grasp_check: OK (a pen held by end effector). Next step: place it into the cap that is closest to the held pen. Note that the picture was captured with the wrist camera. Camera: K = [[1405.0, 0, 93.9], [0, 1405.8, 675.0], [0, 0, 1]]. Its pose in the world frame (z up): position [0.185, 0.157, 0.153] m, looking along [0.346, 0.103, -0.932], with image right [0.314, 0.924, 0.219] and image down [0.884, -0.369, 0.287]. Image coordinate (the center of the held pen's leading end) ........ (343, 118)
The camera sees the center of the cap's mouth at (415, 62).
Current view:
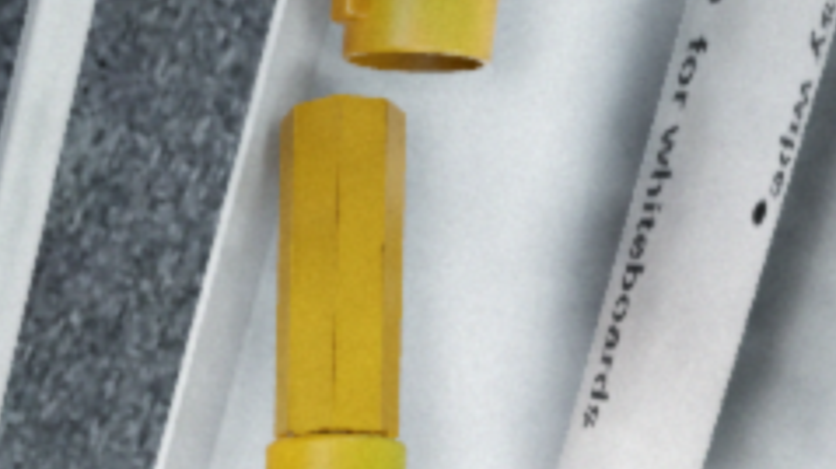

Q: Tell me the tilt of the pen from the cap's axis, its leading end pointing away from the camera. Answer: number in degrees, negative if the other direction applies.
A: 15
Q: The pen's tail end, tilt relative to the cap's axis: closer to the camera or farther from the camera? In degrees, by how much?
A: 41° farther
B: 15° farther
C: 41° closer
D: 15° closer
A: D
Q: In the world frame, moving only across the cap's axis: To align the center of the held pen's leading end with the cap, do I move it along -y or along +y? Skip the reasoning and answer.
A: +y
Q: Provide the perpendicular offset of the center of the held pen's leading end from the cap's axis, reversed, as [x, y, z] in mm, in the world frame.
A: [2.5, 6.2, 2.7]
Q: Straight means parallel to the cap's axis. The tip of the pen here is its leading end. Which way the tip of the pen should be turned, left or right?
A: It should be turned to the right.
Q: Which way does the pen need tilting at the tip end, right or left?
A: Right
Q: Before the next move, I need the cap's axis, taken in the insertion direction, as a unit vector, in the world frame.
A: [-0.93, 0.38, 0.00]
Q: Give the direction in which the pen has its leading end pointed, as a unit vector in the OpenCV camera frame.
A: [0.02, -1.00, -0.02]
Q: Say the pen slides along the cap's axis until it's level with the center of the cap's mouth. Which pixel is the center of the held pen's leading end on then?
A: (349, 59)
